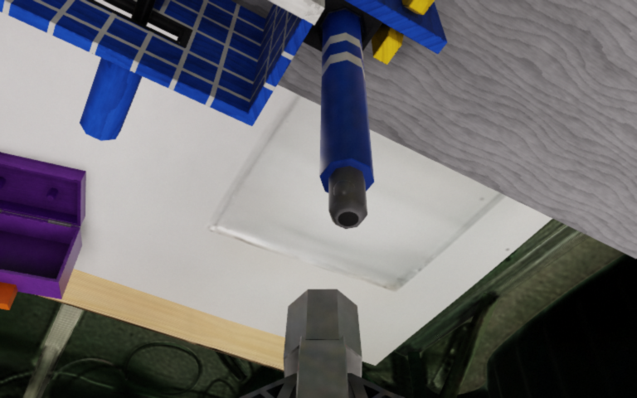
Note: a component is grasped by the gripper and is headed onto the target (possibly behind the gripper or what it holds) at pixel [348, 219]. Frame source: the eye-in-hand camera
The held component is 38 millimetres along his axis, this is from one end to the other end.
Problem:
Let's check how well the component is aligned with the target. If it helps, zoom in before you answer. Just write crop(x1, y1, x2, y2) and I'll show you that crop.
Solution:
crop(180, 98, 480, 398)
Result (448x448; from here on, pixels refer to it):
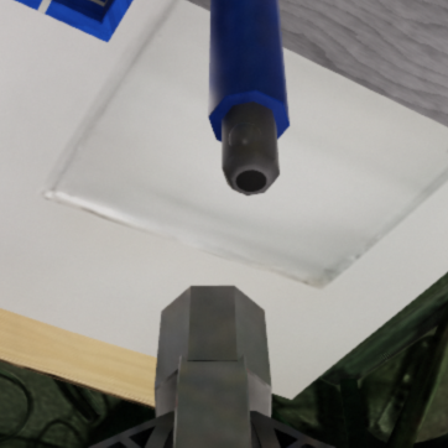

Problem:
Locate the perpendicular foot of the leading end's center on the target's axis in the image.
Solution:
(252, 226)

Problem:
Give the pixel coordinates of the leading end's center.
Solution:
(213, 326)

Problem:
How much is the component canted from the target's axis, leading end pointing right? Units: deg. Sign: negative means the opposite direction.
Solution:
-1

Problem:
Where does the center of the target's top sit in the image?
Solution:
(251, 181)

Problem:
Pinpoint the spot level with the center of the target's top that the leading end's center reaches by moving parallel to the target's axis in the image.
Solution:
(213, 282)

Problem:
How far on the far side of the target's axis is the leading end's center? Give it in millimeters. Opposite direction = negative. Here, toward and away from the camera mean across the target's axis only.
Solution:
23

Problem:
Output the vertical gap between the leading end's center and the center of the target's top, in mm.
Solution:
9

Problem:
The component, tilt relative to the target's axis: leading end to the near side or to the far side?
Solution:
far side

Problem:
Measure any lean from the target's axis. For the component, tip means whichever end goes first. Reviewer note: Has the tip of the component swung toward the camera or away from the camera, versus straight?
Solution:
The tip has swung 17° away from the camera.

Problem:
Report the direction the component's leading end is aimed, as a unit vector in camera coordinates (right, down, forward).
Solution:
[0.01, -0.43, 0.90]

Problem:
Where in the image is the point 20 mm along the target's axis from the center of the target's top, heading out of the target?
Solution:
(255, 291)

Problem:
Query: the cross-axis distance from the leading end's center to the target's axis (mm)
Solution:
24

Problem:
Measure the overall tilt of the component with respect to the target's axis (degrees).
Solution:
17
